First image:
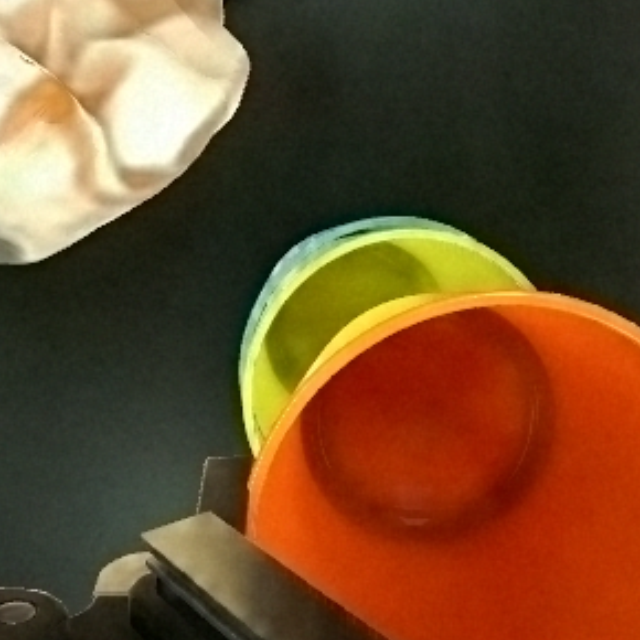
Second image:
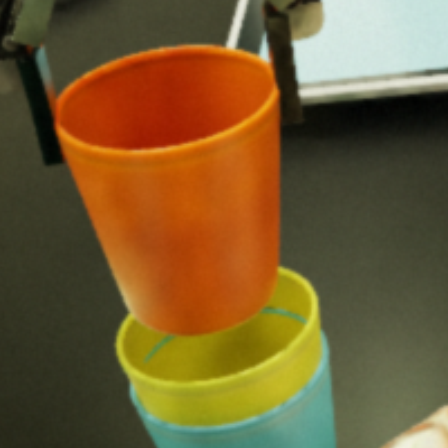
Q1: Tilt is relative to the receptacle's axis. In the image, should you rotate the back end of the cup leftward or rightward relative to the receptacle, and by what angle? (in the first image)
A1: Rightward, 5°
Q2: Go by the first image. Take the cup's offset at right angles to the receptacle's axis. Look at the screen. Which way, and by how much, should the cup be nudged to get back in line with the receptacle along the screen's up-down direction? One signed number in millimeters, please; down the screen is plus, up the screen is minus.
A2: -2.9 mm
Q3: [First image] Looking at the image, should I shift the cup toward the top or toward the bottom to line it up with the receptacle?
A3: Shift it toward the top of the image.
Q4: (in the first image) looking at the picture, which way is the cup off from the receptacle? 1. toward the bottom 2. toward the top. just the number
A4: 1
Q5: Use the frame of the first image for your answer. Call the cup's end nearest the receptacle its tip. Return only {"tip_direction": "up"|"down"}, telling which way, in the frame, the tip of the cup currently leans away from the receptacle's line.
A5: {"tip_direction": "down"}
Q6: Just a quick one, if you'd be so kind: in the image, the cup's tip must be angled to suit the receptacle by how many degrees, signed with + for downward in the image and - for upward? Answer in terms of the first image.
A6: -2°
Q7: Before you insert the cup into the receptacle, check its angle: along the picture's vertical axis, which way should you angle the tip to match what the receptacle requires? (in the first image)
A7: Up
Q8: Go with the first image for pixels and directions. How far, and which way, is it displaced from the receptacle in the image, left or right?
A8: 2.1 mm right
